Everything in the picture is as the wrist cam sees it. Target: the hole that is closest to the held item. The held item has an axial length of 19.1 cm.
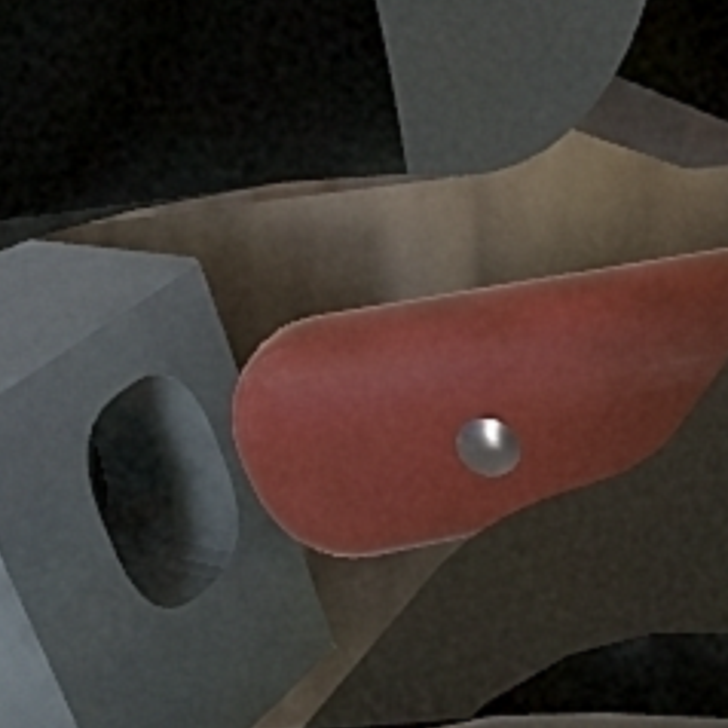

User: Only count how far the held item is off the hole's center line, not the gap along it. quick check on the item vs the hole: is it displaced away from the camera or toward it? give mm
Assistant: toward the camera, 3 mm

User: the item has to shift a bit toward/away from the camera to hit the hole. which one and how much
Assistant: away, 3 mm

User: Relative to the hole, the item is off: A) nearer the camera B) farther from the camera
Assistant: A

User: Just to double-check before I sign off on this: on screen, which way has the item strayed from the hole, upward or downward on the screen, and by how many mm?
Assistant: Upward, 4 mm

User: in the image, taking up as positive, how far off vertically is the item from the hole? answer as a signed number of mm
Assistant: +4 mm

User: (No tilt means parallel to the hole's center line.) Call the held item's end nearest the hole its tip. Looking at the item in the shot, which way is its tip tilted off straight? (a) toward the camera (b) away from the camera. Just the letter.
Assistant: a

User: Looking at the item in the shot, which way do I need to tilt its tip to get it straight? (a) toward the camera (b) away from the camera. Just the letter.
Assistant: b

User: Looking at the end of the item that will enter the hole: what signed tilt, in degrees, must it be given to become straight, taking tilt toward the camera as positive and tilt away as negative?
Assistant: -14°

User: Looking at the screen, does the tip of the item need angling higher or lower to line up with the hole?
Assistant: Higher

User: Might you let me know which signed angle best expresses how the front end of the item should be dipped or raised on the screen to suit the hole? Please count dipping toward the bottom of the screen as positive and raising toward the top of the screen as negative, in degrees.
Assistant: -19°

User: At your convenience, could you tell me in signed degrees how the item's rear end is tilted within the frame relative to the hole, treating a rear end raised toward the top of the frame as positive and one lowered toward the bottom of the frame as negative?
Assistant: +19°
